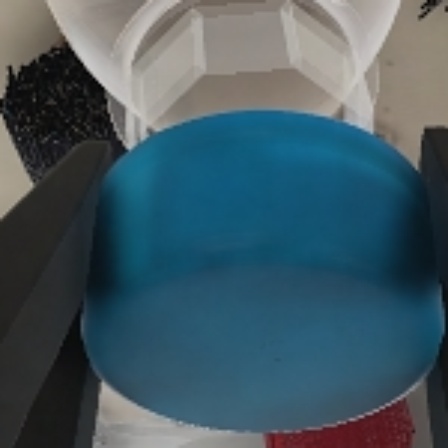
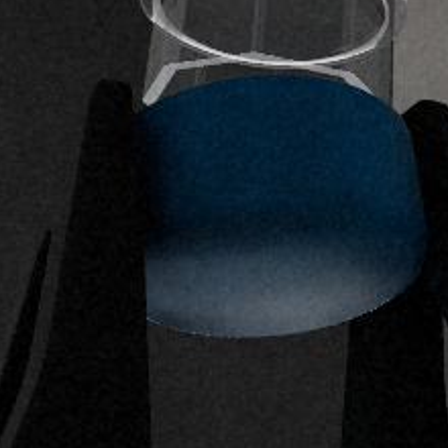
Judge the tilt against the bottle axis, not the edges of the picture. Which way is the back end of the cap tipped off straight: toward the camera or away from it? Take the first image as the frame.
The back end is tipped away from the camera.

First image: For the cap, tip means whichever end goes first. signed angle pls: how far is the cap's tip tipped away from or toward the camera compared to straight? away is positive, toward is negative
-13°

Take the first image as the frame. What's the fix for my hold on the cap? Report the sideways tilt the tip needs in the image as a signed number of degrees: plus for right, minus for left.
-6°

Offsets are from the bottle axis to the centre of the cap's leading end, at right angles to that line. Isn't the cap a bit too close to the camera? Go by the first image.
No

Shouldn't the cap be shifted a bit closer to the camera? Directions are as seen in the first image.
Yes
